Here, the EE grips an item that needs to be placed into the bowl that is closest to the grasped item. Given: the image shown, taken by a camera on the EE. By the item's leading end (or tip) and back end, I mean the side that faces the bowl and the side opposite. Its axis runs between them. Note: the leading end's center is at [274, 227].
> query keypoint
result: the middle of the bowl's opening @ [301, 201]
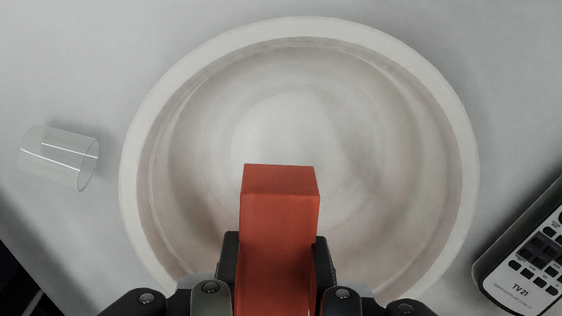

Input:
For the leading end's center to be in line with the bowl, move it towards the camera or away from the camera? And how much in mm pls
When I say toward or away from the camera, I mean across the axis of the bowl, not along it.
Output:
towards, 10.7 mm

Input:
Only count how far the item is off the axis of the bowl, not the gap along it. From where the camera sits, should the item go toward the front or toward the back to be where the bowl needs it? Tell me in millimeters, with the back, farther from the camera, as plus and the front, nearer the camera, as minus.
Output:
-10.7 mm

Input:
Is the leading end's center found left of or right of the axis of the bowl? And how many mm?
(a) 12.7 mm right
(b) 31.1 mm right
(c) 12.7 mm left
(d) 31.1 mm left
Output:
c

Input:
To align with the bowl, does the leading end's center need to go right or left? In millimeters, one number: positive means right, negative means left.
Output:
12.7

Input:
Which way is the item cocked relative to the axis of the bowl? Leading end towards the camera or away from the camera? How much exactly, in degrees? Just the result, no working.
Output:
away, 1°

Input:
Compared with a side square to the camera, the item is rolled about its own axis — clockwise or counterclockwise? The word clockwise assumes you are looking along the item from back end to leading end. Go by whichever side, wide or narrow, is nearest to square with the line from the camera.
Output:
clockwise

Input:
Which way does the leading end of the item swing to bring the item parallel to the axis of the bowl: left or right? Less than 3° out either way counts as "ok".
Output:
ok
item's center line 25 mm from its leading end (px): [275, 259]
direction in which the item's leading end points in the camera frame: [-0.02, -0.37, 0.93]
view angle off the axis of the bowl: 28°
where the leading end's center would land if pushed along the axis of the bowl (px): [274, 226]
